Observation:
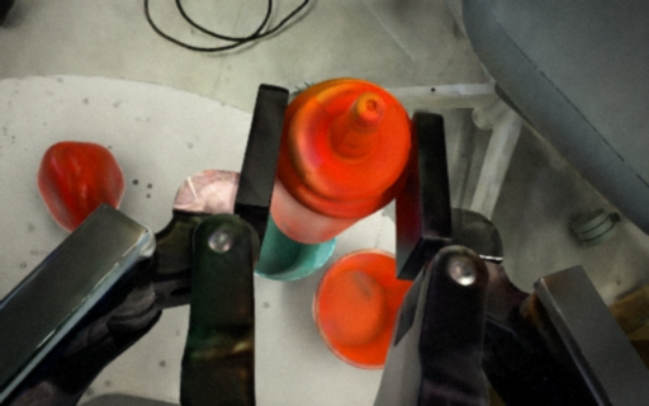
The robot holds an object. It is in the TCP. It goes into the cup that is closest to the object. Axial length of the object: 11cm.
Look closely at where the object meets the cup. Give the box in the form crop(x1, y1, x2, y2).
crop(90, 0, 460, 370)
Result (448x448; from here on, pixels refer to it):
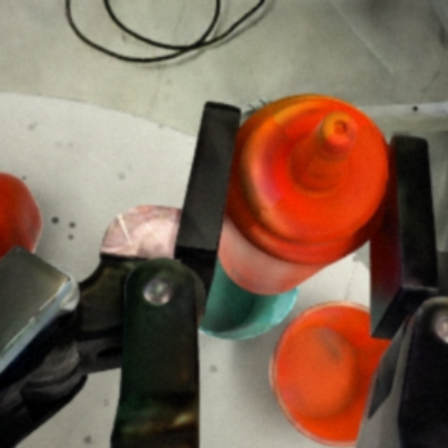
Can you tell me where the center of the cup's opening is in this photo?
(235, 273)
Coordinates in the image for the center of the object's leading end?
(268, 243)
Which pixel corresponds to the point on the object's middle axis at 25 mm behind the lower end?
(277, 236)
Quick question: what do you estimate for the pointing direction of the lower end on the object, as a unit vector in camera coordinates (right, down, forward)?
[-0.13, 0.08, 0.99]
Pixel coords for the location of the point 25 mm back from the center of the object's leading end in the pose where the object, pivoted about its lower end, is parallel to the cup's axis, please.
(284, 226)
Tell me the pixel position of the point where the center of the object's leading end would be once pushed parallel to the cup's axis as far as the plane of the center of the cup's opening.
(256, 256)
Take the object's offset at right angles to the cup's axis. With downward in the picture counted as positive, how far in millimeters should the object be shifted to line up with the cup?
+6.8 mm
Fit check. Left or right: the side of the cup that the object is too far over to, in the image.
Right
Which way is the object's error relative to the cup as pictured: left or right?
Right
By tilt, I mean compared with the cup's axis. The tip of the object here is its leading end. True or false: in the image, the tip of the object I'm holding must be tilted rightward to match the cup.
False
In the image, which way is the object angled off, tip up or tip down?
Tip up
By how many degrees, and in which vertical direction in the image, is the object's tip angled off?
7.0° up
